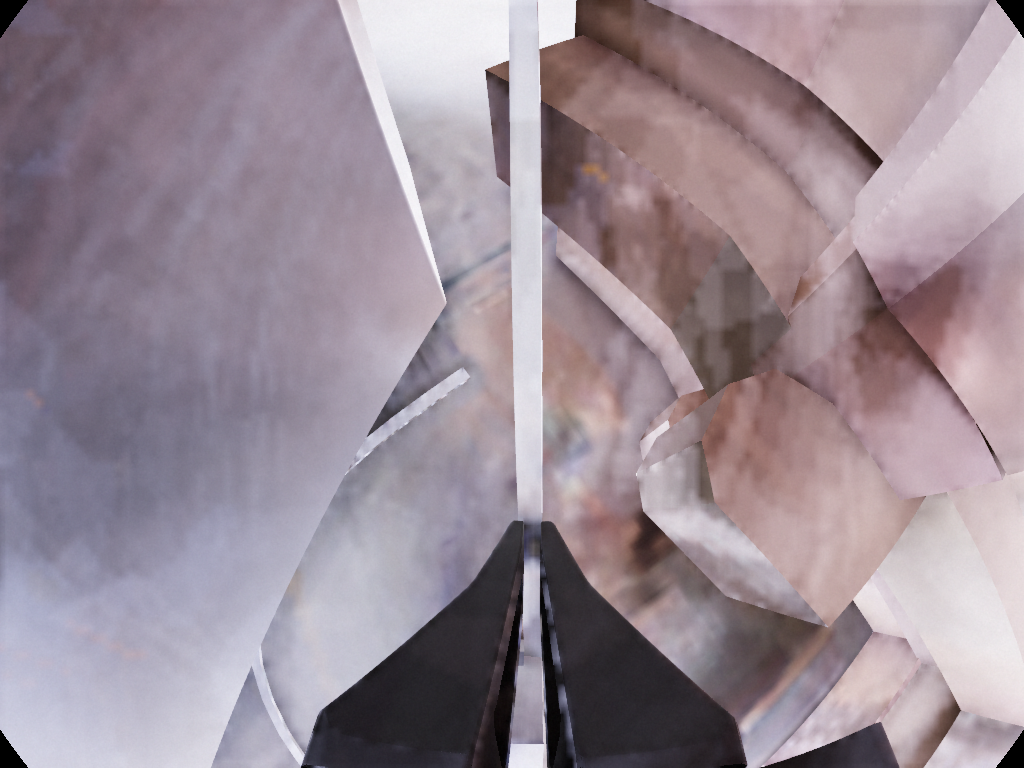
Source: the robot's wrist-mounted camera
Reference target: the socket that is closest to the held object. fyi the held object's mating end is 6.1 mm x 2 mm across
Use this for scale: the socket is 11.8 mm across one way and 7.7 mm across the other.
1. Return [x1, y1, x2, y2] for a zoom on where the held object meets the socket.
[460, 570, 600, 710]
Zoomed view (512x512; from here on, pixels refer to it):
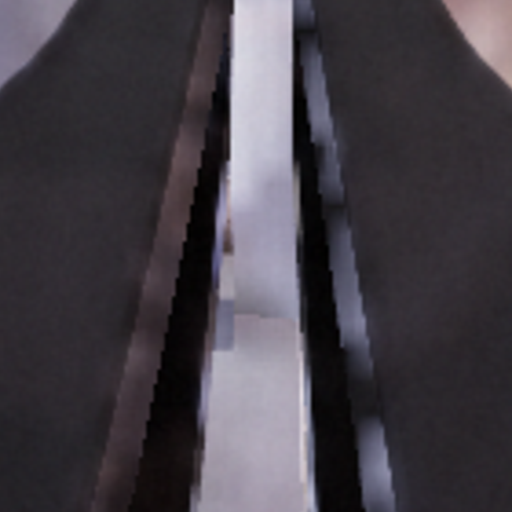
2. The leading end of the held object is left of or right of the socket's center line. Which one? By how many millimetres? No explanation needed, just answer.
Right, 9 mm
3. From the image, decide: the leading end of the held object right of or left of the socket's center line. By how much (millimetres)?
Right, 9 mm
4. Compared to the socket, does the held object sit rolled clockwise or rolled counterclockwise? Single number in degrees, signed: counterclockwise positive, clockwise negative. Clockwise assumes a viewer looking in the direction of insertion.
-8
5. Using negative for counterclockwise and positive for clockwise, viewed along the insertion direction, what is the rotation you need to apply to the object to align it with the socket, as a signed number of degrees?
-8°
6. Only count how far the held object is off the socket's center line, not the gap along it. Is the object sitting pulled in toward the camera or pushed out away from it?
Pulled in toward the camera, 1 mm.
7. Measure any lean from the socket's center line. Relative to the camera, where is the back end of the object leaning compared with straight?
Toward the camera
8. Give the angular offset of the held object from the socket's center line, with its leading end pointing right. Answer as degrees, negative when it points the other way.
1
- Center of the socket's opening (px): x=171, y=322
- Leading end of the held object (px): x=268, y=309
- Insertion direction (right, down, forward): [0.01, 0.99, 0.11]
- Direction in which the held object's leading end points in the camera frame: [0.03, 0.94, 0.34]
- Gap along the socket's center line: 3 mm
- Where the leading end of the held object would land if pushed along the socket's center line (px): x=268, y=327
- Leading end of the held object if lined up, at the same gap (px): x=171, y=304
